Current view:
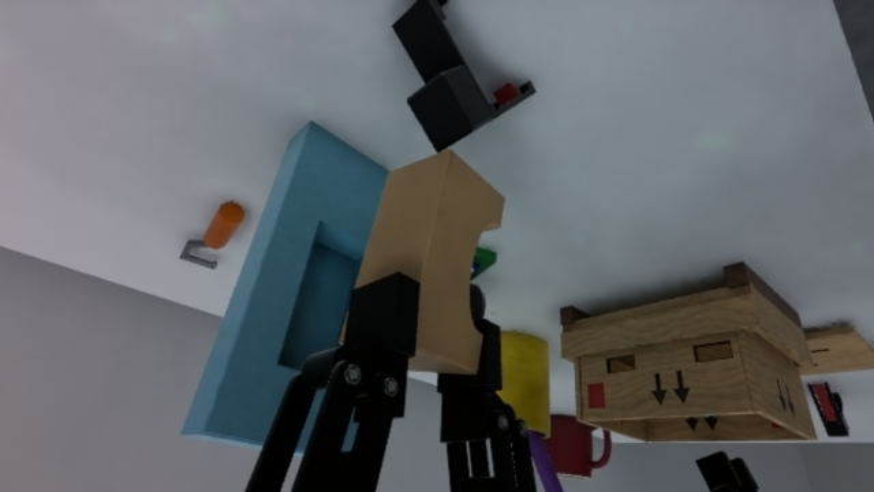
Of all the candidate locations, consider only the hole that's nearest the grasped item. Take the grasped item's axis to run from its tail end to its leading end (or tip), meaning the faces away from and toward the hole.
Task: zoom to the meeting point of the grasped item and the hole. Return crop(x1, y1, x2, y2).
crop(210, 110, 520, 420)
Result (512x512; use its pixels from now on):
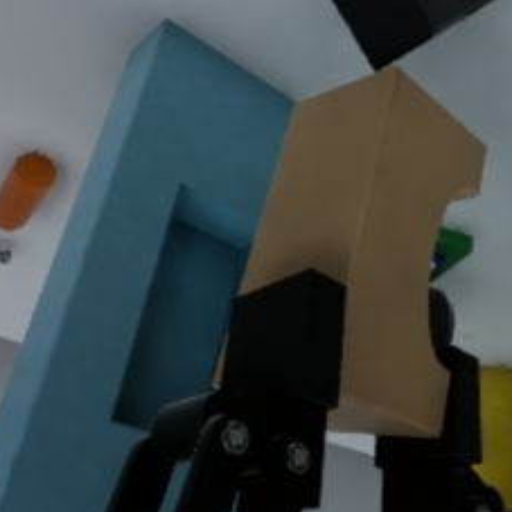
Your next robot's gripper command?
Tilt the grasped item's tail end 8.8° toward the top of the picture, pivoting on its leading end. Shift the grasped item 1.4 mm toward the bottom of the picture and 1.6 mm further from the camera. Then push it straight in.
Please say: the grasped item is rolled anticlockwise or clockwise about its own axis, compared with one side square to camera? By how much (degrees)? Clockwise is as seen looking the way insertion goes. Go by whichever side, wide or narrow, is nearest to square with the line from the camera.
Clockwise, 30.9°
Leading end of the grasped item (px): (309, 264)
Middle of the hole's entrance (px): (203, 314)
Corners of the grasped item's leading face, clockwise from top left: (292, 104), (384, 172), (326, 432), (208, 386)
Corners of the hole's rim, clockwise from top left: (180, 181), (276, 231), (229, 456), (109, 420)
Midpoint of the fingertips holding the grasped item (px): (363, 334)
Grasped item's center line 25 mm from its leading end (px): (404, 249)
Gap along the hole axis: 43.0 mm
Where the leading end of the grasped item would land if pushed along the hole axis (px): (196, 311)
